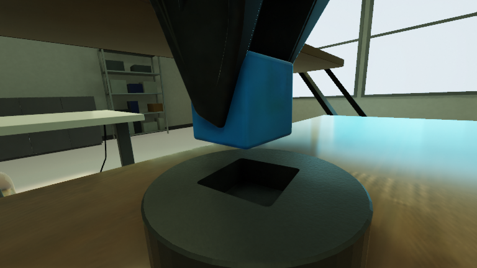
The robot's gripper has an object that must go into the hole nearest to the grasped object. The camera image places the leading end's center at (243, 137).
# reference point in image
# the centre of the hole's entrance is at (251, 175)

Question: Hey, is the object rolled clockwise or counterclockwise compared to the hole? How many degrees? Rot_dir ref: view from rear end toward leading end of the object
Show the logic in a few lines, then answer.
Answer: Across its leading end, its midline runs from (220, 133) to (273, 141)
Matched to the hole, that would run from (217, 134) to (276, 140)
So it's rolled about 9° clockwise
=> 9° clockwise
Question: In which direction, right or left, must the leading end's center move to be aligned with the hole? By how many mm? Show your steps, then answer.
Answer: Leading end at (243, 137), hole at (251, 175)
Gap along the axis ≈ 17.6 mm
Pushed straight in, it lands at (244, 177)
Its miss has a component of 6.2 px left
Scale that way ≈ 2.31 px/mm
Offset = 6.2 / 2.31 = 2.7 mm
=> 2.7 mm right
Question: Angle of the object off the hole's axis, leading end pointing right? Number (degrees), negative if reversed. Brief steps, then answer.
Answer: Leading end at (243, 137)
20 mm back along its center line: (242, 86)
If it were straight, that would be at (241, 86)
The difference has a component of 0.3 px right
At about 2.59 px/mm, that's 0.3 / 2.59 = 0.1 mm
Its rear end leans asin(0.1 / 20) = 0° that way
=> 0
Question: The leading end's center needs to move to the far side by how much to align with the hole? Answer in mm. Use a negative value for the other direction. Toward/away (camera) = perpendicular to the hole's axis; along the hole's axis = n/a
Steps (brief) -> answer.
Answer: Leading end at (243, 137), hole at (251, 175)
Gap along the axis ≈ 17.6 mm
Pushed straight in, it lands at (244, 177)
Its miss has a component of 1.6 px to the near side
Scale that way ≈ 1.01 px/mm
Offset = 1.6 / 1.01 = 1.6 mm
=> +1.6
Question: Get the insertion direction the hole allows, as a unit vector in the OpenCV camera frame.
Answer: [0.04, 0.98, 0.20]
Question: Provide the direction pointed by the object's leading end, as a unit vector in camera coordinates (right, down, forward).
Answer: [0.03, 0.98, 0.19]
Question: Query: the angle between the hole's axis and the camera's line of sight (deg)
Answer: 65
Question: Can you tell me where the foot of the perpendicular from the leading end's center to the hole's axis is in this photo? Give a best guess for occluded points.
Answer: (250, 136)
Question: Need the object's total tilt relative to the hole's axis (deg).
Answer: 1
